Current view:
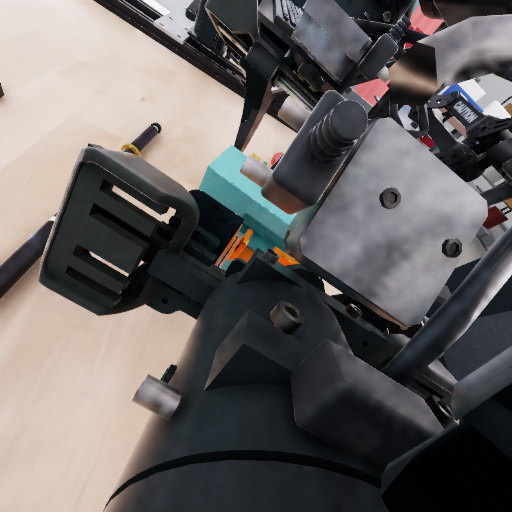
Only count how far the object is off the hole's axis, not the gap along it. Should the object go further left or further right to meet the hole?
left
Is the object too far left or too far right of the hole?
right
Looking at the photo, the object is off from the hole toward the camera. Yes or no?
No
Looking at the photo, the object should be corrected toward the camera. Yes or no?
Yes
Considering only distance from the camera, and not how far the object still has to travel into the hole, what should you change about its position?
Move it closer to the camera
